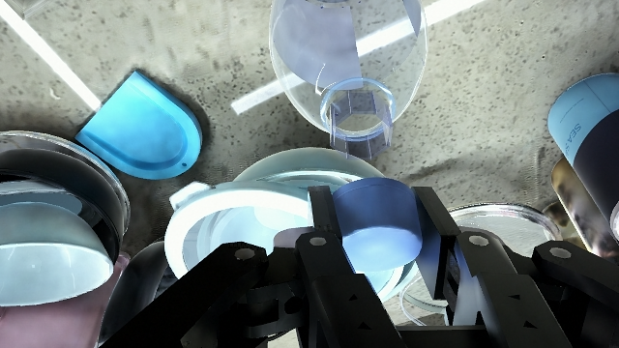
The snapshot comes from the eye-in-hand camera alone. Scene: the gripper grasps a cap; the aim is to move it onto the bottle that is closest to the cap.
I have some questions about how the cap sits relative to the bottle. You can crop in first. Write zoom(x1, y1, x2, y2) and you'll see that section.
zoom(280, 20, 530, 270)
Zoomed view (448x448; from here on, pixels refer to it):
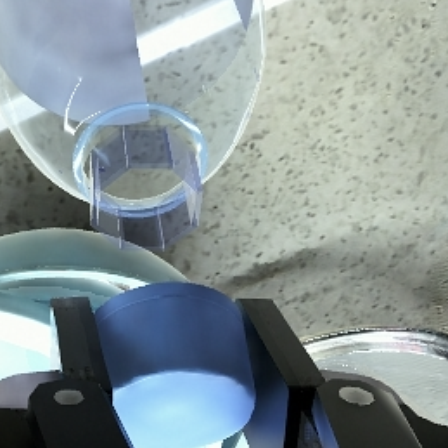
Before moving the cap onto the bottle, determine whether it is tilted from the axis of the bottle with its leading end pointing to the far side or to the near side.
Near side
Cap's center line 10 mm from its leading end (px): (169, 374)
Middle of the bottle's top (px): (146, 208)
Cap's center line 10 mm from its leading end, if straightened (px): (168, 369)
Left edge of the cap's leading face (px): (85, 340)
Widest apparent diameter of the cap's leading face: 158 px
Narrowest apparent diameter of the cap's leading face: 91 px
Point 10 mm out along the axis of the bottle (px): (150, 238)
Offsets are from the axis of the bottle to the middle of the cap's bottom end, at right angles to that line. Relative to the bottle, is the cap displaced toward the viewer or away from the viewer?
Away from the viewer
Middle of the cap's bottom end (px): (163, 330)
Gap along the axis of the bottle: 30.1 mm
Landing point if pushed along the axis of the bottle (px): (149, 233)
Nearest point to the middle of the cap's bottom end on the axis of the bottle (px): (160, 305)
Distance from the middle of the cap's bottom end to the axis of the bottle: 6.7 mm
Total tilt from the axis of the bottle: 10°
